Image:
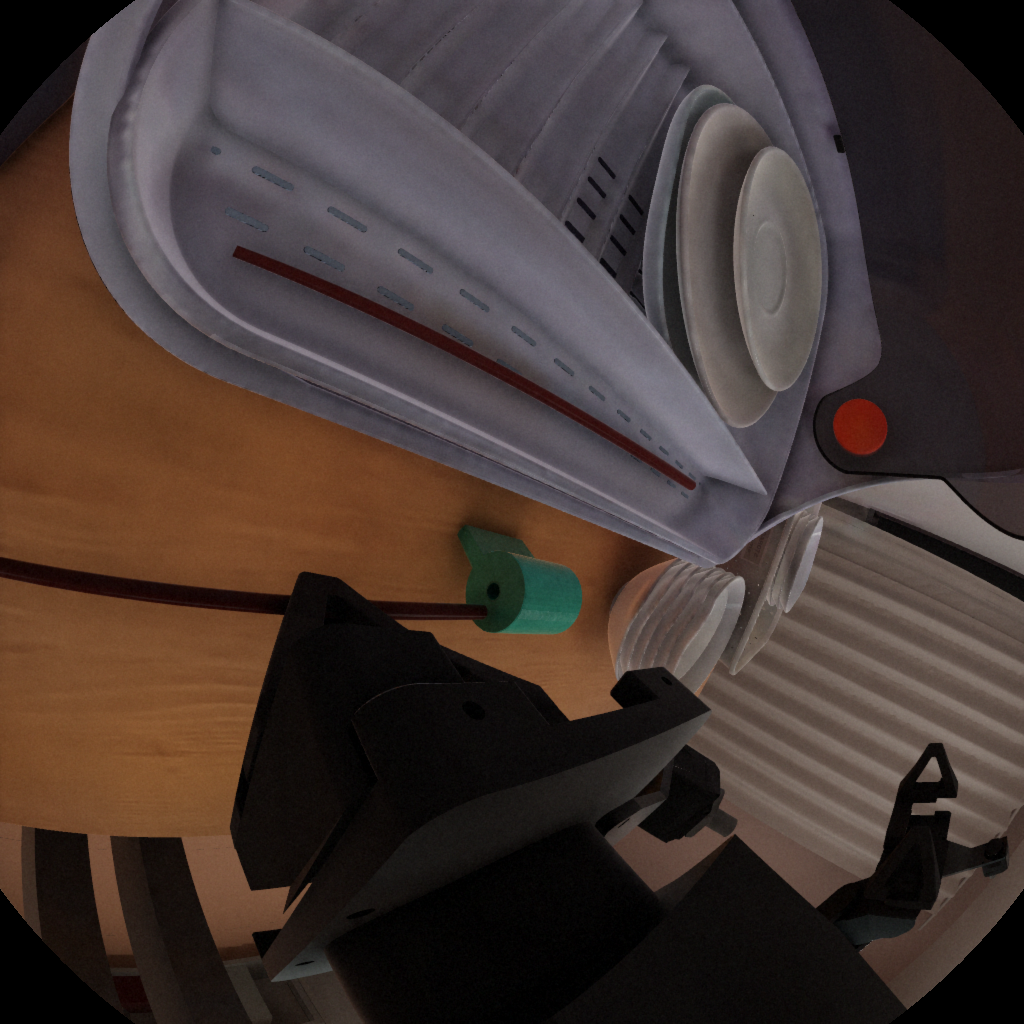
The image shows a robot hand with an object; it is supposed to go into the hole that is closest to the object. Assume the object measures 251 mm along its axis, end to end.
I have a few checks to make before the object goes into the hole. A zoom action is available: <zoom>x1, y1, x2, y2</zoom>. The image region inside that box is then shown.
<zoom>420, 560, 520, 660</zoom>
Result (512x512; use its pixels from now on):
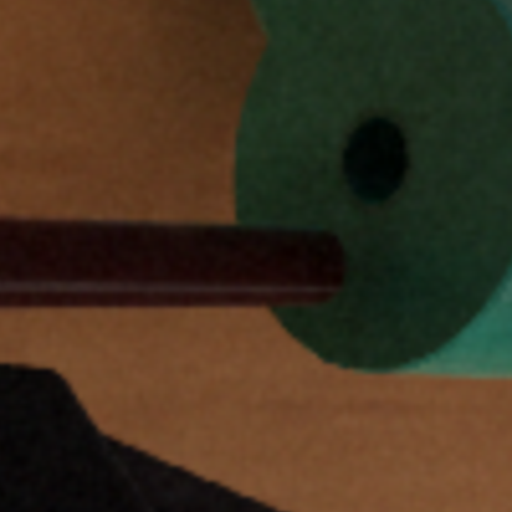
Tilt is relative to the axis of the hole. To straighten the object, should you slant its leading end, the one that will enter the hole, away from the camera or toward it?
toward
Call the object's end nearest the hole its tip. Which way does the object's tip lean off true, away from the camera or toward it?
Away
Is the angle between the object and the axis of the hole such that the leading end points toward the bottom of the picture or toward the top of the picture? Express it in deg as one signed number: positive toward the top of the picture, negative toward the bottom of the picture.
3
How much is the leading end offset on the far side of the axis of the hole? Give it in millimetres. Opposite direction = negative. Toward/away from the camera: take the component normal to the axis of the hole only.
1.2
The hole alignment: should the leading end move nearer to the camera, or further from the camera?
nearer
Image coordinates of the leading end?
[316, 265]
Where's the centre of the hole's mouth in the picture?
[375, 160]
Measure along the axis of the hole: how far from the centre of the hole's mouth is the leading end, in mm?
4.3 mm
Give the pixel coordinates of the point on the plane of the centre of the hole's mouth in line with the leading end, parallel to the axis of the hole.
[353, 268]
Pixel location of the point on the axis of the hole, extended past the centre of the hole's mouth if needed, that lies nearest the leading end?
[339, 155]
